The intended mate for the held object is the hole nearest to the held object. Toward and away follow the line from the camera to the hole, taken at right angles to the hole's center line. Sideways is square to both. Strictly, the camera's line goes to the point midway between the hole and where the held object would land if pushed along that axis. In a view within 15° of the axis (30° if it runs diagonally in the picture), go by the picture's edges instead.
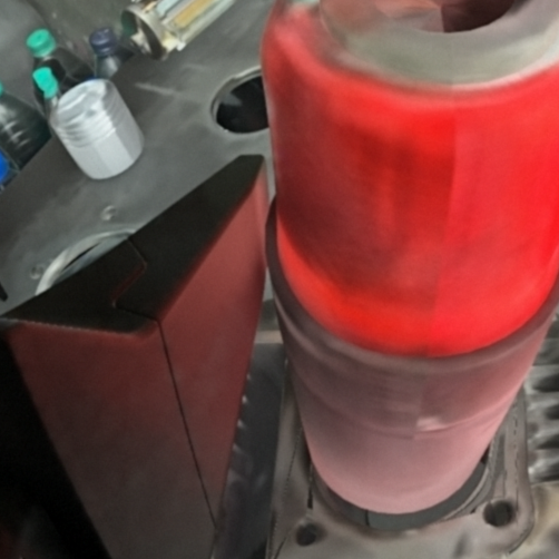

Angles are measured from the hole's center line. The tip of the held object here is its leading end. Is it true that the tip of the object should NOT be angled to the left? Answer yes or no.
yes
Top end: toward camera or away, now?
toward
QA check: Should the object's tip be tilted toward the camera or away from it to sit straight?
The tip should be tilted 7° toward the camera.
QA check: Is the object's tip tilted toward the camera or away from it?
The tip is tilted 7° away from the camera.
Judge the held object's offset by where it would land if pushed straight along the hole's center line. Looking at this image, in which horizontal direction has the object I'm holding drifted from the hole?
To the right.
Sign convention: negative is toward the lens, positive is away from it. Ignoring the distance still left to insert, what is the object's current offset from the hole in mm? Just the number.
2
